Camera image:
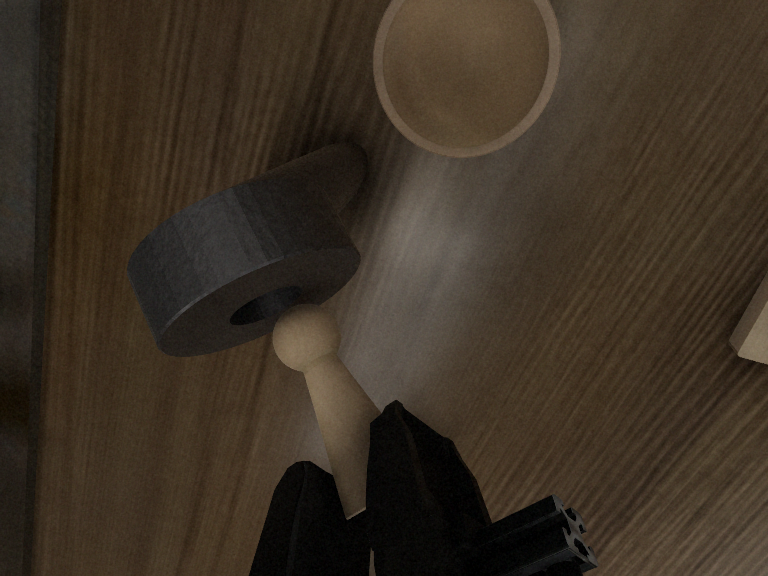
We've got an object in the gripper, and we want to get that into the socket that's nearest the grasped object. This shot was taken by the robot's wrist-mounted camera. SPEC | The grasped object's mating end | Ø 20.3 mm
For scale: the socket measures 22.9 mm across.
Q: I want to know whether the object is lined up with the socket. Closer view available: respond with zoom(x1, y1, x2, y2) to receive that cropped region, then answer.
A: zoom(110, 220, 420, 530)
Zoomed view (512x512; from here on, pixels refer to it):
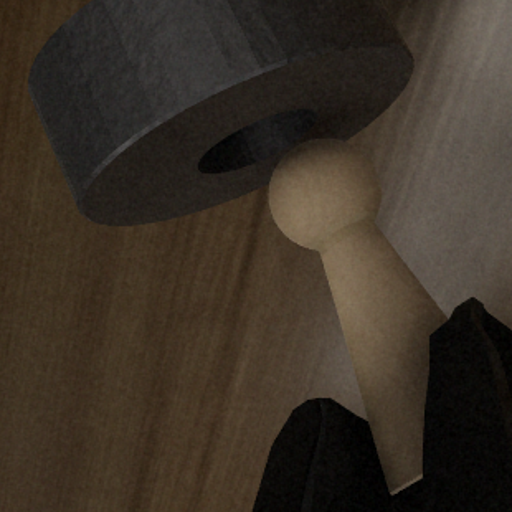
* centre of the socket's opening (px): (259, 142)
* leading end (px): (302, 147)
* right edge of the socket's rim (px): (317, 114)
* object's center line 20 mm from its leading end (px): (349, 240)
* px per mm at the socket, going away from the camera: 1.6
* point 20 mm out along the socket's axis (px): (307, 241)
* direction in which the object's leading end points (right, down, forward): [-0.48, -0.81, 0.33]
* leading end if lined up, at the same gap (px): (266, 156)
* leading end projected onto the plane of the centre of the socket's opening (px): (295, 134)
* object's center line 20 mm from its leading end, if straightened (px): (349, 243)
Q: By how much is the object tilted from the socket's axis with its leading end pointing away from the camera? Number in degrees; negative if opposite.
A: 7
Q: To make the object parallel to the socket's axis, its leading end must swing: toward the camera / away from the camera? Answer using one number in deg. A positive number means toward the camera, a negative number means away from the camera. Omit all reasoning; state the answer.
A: 7
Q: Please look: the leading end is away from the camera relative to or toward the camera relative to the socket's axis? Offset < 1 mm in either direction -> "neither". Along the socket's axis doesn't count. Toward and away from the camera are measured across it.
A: away
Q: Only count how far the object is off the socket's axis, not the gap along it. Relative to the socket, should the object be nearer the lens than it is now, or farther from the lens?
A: Nearer
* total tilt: 7°
